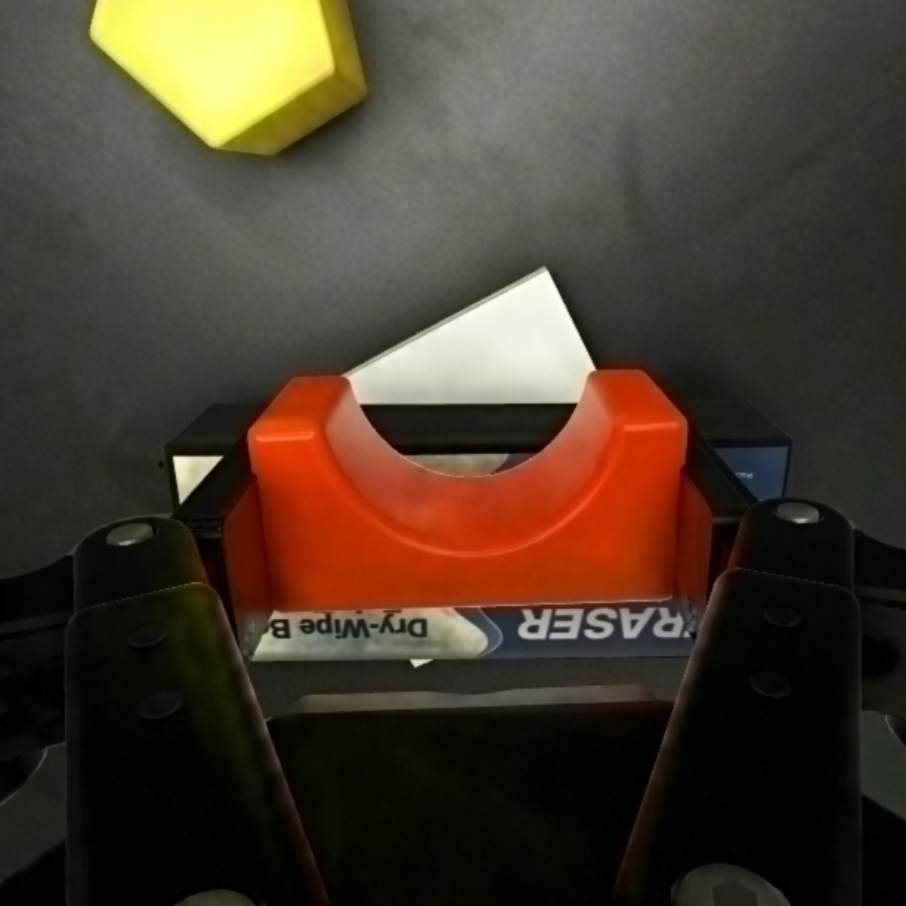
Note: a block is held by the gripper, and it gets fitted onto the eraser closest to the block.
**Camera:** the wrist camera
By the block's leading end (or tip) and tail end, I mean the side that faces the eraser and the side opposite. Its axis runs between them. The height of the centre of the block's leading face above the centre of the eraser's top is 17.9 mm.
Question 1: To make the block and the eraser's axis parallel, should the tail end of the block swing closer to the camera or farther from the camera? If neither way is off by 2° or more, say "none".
none
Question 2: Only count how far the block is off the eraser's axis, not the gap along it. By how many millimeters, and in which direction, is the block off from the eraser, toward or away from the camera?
30.0 mm toward the camera
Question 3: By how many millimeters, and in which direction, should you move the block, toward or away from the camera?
30.0 mm away from the camera
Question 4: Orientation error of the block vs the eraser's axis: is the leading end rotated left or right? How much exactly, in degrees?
1.2° left
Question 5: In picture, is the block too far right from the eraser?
No
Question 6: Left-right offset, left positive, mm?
1.8 mm
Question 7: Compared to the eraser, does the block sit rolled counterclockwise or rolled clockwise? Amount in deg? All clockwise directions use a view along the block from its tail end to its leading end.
0.8° counterclockwise
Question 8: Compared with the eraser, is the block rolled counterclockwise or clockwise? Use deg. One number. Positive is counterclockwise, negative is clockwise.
0.8
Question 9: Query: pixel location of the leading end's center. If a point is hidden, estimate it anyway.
(471, 452)
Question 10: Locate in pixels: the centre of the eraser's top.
(478, 558)
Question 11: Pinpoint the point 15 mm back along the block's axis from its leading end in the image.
(472, 483)
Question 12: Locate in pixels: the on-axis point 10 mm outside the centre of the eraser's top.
(477, 581)
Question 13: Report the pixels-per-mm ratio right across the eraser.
4.7
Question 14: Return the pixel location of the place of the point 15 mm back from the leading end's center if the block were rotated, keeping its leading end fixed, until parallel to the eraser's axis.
(470, 482)
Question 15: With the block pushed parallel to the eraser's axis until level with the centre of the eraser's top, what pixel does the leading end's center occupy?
(472, 422)
